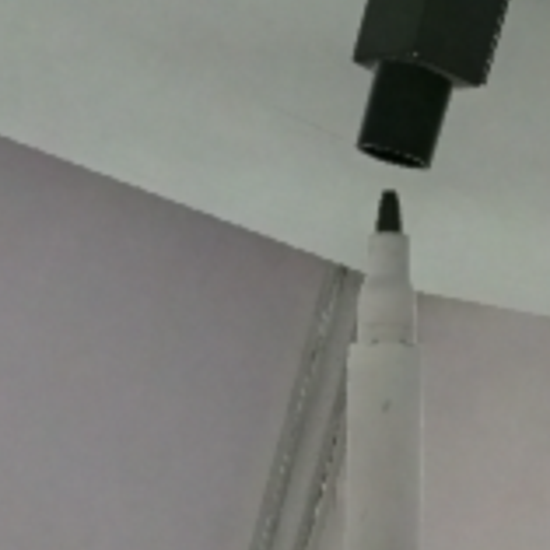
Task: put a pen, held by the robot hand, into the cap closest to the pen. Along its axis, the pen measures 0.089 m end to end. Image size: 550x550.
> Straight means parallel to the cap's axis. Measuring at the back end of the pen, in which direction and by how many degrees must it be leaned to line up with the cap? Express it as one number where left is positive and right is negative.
+14°

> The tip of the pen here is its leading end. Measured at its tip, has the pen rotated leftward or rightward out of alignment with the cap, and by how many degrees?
Leftward, 14°

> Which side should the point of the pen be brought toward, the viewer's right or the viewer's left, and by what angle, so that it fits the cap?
The viewer's right, 14°

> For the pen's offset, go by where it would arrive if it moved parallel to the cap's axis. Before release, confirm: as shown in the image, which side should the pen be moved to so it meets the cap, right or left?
Left

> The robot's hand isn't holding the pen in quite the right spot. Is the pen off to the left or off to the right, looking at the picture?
It's off to the right.
